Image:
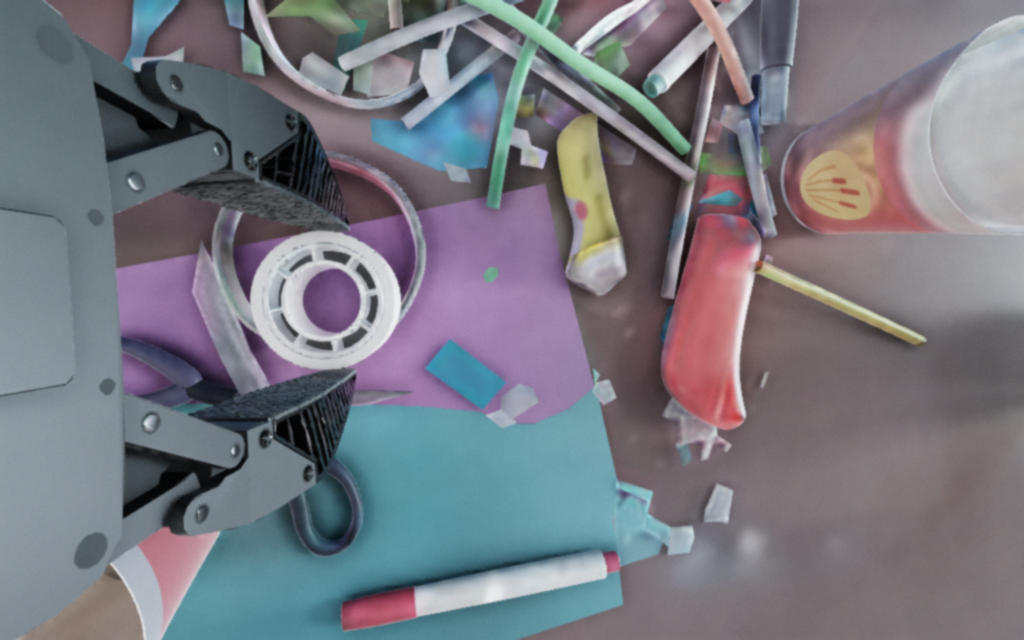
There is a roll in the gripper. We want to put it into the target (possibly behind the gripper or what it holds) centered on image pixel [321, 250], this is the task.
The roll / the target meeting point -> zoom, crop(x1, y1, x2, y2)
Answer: crop(120, 70, 610, 560)
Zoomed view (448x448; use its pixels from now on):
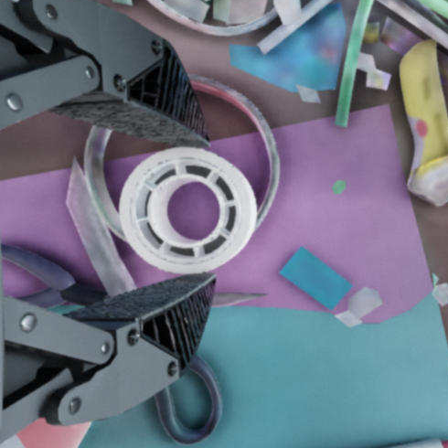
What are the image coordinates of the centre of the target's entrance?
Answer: [184, 165]
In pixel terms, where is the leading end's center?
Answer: [198, 210]
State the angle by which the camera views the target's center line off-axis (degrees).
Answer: 12 deg
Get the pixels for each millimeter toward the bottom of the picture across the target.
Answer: 2.2
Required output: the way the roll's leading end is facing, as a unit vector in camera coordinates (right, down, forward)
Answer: [-0.13, -0.04, 0.99]
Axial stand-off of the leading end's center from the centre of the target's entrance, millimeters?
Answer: Hard to tell when looking along the axis: roughly 0 to 19 mm. A look from the side would help.
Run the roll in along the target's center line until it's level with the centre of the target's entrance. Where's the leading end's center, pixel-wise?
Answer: [201, 210]
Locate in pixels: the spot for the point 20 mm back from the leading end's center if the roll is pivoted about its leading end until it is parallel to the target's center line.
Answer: [189, 211]
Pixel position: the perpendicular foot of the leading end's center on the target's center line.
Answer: [180, 163]
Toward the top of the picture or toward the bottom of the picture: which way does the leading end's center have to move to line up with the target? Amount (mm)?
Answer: Up, 21.3 mm
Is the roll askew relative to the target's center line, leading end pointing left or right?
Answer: Right
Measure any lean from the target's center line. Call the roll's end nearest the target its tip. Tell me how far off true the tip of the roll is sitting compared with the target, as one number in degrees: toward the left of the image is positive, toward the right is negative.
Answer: -3°
